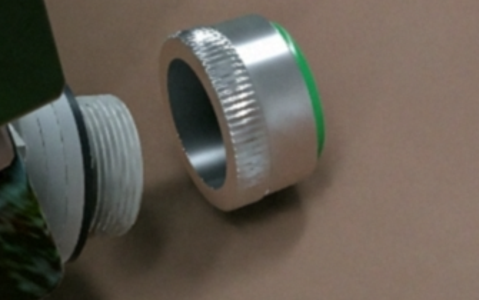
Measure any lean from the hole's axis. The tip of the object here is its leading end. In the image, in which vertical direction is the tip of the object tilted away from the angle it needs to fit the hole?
Down
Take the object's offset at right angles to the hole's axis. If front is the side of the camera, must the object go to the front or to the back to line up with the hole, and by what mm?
To the back, 6.7 mm.
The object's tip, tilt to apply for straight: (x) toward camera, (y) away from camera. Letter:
x
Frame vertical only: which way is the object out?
Toward the bottom
